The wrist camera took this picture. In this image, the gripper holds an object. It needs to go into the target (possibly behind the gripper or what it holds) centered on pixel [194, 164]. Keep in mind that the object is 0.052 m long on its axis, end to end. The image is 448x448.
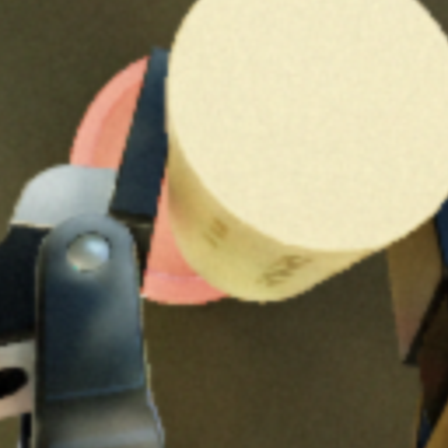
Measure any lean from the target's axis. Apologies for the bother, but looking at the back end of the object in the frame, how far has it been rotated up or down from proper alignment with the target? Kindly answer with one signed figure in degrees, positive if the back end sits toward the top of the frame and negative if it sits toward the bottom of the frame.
+10°
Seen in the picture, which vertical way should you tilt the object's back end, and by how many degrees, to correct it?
Down, 10°
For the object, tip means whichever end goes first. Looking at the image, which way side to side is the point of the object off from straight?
Right
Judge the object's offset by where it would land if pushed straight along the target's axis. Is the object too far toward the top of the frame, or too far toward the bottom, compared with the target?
Too far toward the bottom
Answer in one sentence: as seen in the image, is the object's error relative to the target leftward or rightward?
Its error is rightward.
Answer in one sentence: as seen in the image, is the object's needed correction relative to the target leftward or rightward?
Its needed correction is leftward.
